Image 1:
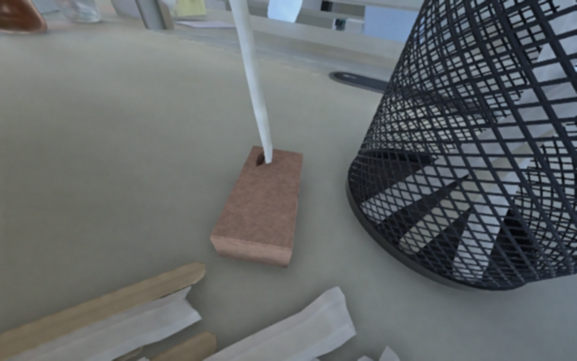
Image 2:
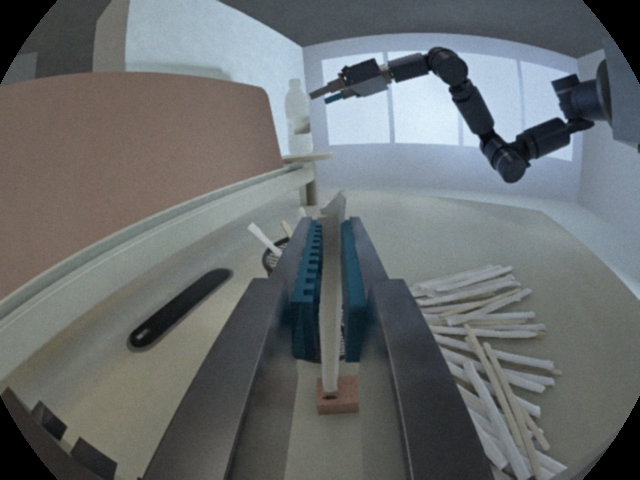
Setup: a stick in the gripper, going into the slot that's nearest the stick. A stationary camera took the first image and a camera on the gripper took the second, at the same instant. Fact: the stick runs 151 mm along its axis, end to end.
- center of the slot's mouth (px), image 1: (260,158)
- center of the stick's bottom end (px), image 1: (270,157)
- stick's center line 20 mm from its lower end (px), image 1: (261,116)
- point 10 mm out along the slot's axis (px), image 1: (260,141)
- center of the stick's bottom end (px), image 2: (330,391)
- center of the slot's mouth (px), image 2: (329,397)
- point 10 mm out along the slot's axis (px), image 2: (328,390)
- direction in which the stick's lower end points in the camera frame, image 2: [0.03, 0.84, 0.54]
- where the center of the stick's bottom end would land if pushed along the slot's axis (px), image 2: (330,392)
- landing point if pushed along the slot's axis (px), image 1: (270,161)
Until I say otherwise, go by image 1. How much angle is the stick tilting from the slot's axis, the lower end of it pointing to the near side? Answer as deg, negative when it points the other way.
-1
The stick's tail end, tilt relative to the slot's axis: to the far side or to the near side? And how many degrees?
1° to the near side
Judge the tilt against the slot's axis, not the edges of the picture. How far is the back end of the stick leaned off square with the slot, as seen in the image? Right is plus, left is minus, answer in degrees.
-10°
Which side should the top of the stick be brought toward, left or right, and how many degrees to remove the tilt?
Right, 10°
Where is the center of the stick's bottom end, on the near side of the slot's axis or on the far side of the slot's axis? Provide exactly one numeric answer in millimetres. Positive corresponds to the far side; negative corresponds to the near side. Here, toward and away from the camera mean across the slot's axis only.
-1.7
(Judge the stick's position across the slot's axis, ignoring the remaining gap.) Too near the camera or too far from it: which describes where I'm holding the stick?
Too near the camera.
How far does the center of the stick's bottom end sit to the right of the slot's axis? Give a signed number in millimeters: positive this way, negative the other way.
4.3
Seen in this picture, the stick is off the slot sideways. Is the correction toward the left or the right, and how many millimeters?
Toward the left, 4.3 mm
